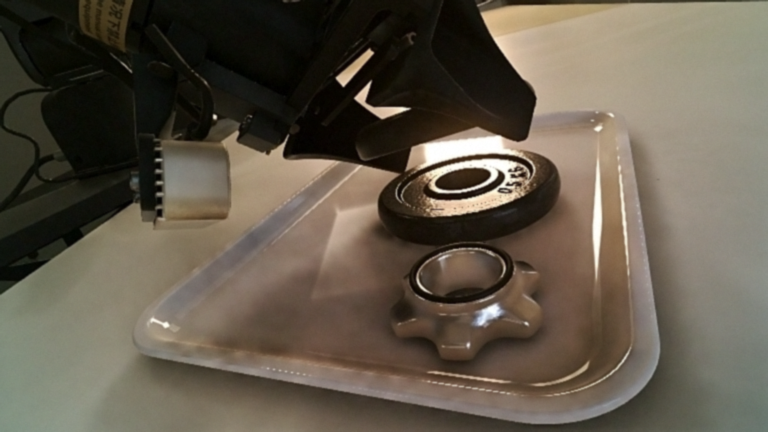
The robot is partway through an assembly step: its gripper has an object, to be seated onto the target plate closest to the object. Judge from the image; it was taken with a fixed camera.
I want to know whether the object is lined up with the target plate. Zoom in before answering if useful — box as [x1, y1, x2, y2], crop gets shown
[320, 20, 620, 320]
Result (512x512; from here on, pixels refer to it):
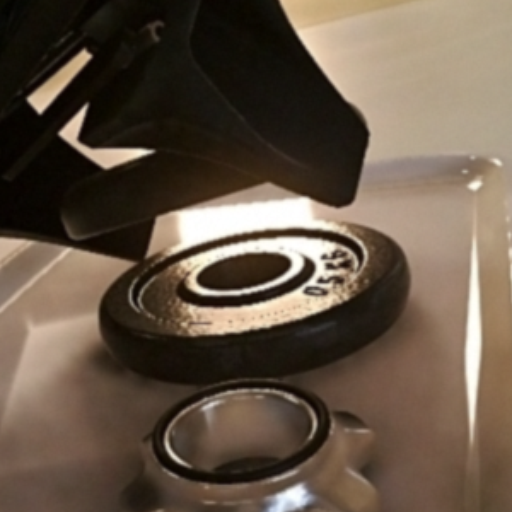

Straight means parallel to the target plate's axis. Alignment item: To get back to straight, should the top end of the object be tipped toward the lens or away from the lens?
The top end should be tipped 15° toward the lens.

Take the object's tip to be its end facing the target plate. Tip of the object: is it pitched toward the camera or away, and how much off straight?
Toward, 15°

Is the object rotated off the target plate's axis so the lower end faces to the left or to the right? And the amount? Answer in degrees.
right, 5 deg

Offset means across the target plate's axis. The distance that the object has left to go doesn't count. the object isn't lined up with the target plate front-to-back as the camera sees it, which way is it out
back, away from the camera

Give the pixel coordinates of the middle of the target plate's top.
[244, 269]

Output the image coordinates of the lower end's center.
[215, 197]

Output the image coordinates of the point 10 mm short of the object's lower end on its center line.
[206, 165]

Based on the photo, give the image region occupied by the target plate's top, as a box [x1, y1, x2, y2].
[101, 217, 401, 337]

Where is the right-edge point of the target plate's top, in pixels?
[397, 240]

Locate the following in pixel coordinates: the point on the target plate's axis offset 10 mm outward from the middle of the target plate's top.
[239, 238]

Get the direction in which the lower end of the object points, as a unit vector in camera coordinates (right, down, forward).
[0.29, 0.95, 0.14]

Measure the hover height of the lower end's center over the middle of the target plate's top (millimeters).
20.5 mm

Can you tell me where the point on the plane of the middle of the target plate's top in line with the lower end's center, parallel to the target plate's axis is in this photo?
[226, 259]
